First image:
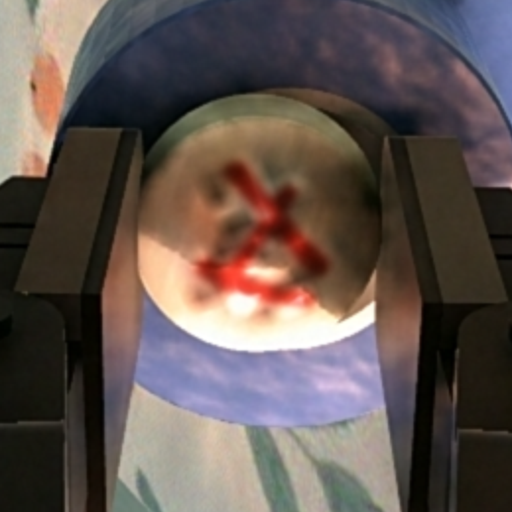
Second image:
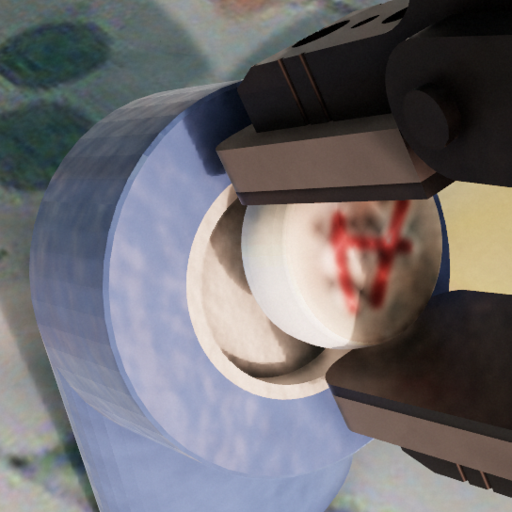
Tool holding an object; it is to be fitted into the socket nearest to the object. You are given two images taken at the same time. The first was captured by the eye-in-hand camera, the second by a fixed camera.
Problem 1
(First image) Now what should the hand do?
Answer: Tilt the object's rear end 7° away from the camera, pivoting on its leading end. Move the object 0.003 m right and 0.004 m away from the camera. Then guide it straight in.
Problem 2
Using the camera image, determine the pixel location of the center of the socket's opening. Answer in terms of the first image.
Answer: (287, 223)
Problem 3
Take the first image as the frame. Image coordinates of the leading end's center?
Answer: (255, 206)
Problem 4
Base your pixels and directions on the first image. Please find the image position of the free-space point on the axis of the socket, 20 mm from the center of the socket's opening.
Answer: (295, 315)
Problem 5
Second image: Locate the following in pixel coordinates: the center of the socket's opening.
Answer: (294, 280)
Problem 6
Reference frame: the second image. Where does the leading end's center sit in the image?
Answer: (318, 245)
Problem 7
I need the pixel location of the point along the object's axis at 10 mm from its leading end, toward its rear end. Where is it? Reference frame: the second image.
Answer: (371, 243)
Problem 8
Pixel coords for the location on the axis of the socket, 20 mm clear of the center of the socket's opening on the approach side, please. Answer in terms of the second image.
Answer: (389, 294)
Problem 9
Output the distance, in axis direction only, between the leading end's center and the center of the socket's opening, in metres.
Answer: 0.003 m
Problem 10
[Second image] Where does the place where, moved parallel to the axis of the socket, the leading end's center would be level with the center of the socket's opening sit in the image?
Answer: (304, 244)
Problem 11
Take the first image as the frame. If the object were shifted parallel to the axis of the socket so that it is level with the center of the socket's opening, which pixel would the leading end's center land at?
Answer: (255, 193)
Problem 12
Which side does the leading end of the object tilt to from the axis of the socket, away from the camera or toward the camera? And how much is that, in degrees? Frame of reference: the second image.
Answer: Toward, 5°
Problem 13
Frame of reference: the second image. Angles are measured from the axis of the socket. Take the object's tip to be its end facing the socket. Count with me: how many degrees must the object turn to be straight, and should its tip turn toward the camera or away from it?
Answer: 5 degrees, away from the camera.
